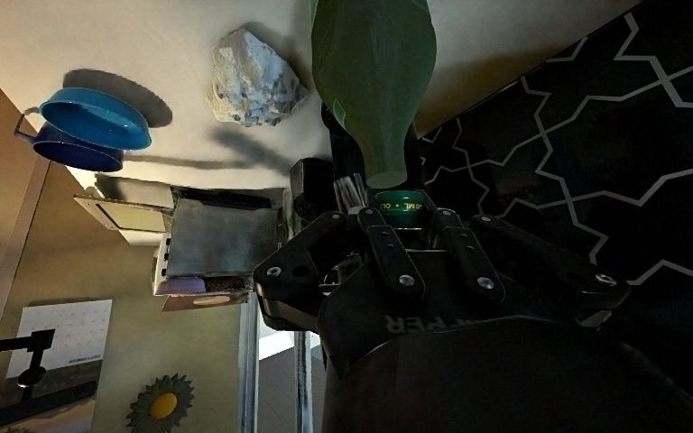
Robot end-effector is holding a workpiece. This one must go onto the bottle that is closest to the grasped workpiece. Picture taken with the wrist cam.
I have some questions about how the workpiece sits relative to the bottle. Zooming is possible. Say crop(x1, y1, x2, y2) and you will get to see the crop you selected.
crop(330, 130, 450, 250)
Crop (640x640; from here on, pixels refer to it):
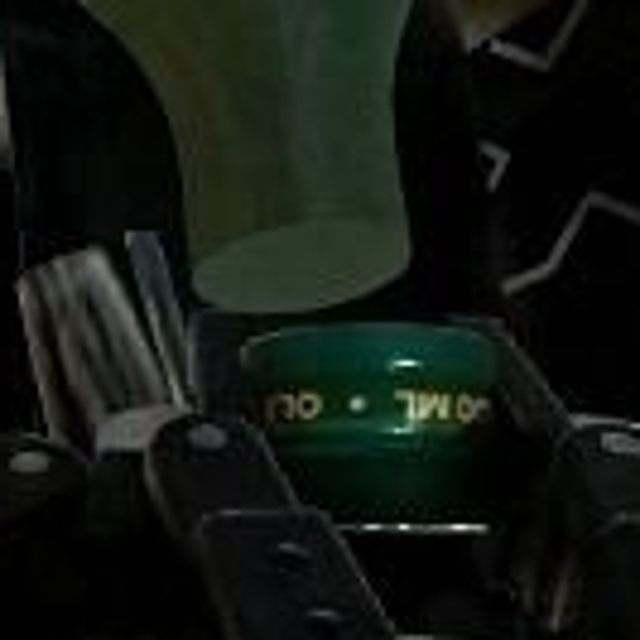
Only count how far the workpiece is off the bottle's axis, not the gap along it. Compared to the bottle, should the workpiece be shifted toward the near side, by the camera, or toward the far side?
Toward the near side, 14 mm.
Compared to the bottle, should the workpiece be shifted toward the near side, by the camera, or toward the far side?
Toward the near side, 14 mm.
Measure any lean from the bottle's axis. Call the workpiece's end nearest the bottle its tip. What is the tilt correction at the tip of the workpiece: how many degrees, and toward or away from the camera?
10° away from the camera
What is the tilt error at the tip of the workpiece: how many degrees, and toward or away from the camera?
10° toward the camera
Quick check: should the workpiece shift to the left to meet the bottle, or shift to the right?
It should shift to the left.
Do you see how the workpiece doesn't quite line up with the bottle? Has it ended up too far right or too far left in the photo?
It's ended up too far right.
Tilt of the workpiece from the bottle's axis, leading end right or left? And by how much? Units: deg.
right, 8°
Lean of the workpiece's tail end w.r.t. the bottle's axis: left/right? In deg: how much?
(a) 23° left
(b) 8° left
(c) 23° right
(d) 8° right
b
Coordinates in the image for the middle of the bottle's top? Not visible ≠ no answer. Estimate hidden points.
(300, 271)
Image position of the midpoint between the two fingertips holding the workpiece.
(333, 375)
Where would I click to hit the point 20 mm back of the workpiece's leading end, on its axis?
(363, 504)
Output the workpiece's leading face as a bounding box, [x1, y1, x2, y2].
[239, 321, 494, 364]
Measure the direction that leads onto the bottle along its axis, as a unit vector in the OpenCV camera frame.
[-0.07, -0.96, 0.27]
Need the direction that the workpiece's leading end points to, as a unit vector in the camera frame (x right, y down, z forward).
[0.02, -1.00, 0.07]
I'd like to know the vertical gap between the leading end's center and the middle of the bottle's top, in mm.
5 mm
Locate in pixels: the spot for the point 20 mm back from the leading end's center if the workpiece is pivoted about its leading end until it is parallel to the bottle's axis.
(385, 499)
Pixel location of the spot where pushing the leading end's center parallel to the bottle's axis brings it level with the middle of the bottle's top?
(358, 306)
